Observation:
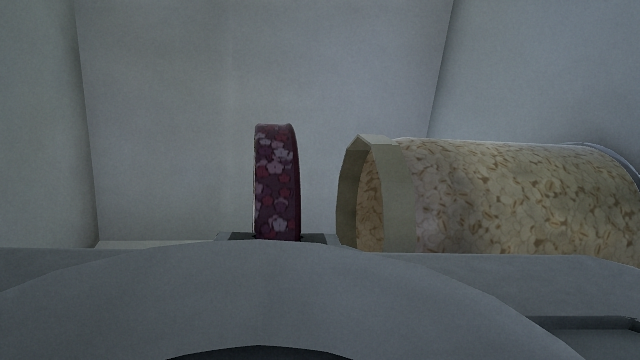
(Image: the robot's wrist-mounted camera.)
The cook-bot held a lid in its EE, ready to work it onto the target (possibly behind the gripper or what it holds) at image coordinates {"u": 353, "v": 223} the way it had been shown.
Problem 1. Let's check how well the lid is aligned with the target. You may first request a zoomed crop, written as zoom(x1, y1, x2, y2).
zoom(130, 30, 460, 360)
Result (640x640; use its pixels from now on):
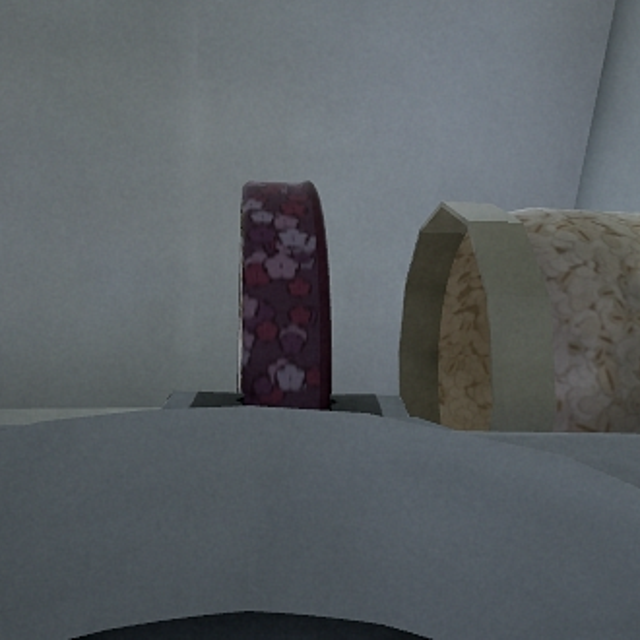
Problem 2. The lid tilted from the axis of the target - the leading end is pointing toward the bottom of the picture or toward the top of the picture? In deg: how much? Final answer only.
Up, 1°
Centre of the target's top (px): (434, 374)
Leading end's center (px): (307, 375)
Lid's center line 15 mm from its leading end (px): (251, 375)
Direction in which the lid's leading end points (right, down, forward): [0.98, 0.02, 0.18]
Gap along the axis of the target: 35.1 mm
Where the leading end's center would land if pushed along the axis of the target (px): (434, 376)
